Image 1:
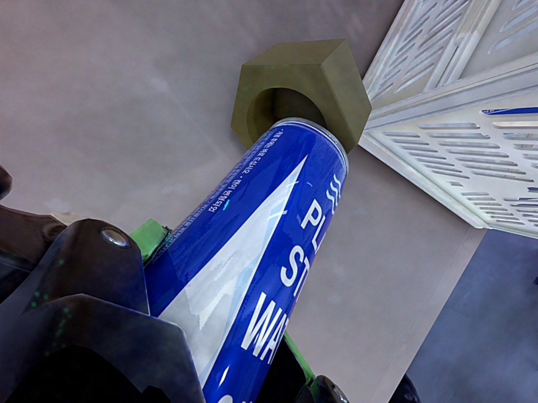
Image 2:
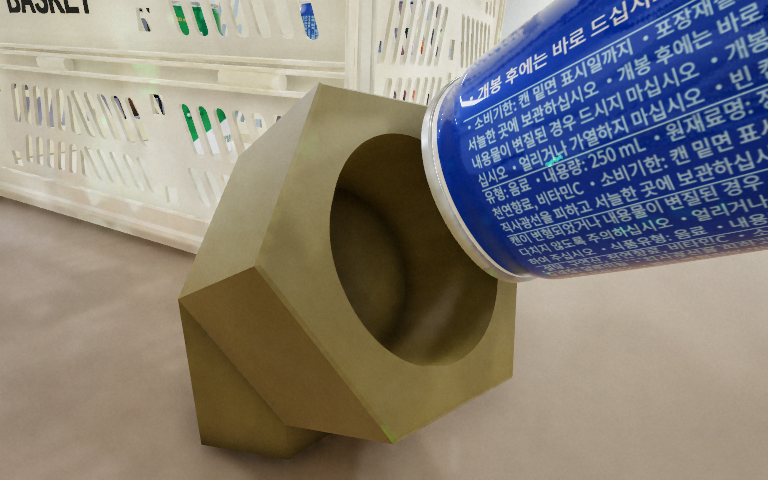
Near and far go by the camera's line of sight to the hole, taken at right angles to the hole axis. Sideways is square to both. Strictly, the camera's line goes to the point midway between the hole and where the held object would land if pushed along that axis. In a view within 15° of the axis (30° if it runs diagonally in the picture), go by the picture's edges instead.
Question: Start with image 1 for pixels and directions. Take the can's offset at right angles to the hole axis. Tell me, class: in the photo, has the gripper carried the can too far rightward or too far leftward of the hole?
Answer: It has carried it too far rightward.

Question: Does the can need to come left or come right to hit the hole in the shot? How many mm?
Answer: Left, 17.9 mm

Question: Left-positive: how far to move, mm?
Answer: 17.9 mm
